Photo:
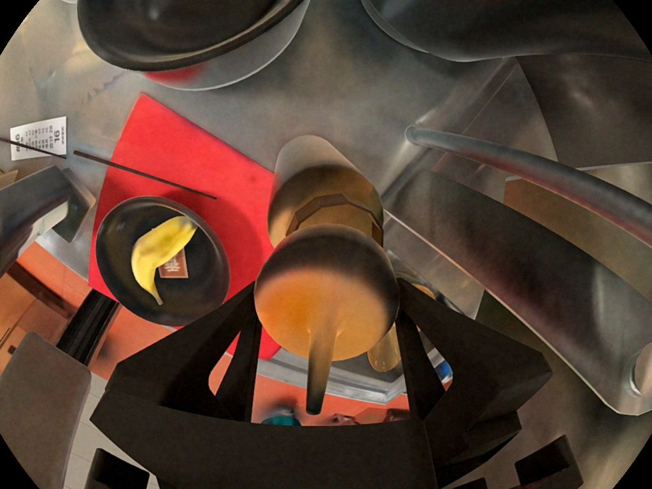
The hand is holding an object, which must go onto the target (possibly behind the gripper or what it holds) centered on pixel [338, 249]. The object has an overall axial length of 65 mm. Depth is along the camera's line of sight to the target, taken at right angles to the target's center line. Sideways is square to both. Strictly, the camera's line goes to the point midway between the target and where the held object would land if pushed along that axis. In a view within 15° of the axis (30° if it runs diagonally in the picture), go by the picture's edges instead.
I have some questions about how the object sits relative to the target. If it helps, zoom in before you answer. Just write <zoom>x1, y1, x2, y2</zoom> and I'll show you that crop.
<zoom>180, 170, 490, 480</zoom>
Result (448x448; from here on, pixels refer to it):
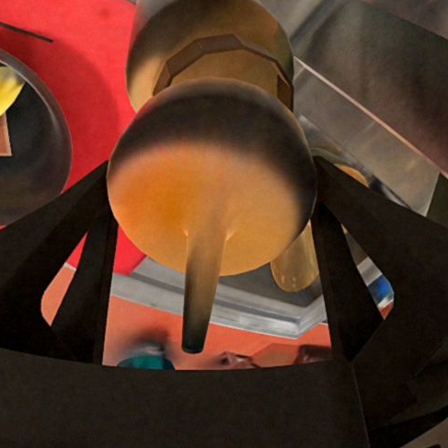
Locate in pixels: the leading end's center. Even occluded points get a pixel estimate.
(215, 170)
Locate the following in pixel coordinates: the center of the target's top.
(228, 114)
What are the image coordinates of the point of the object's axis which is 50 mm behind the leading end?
(215, 284)
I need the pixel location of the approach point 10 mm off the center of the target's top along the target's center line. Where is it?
(235, 127)
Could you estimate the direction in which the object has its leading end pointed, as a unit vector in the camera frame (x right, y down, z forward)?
[0.01, -0.33, 0.94]
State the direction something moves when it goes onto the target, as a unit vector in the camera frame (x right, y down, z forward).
[-0.21, -0.46, 0.86]
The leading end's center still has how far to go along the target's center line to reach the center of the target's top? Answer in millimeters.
28 mm
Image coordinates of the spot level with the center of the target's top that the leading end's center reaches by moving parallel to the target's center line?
(199, 126)
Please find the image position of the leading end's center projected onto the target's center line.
(249, 155)
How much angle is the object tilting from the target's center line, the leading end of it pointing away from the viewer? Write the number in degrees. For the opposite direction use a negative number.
+13
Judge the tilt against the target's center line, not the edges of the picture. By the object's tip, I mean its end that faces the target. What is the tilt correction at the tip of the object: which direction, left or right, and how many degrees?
Left, 8°
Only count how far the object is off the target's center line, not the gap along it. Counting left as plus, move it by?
-12 mm
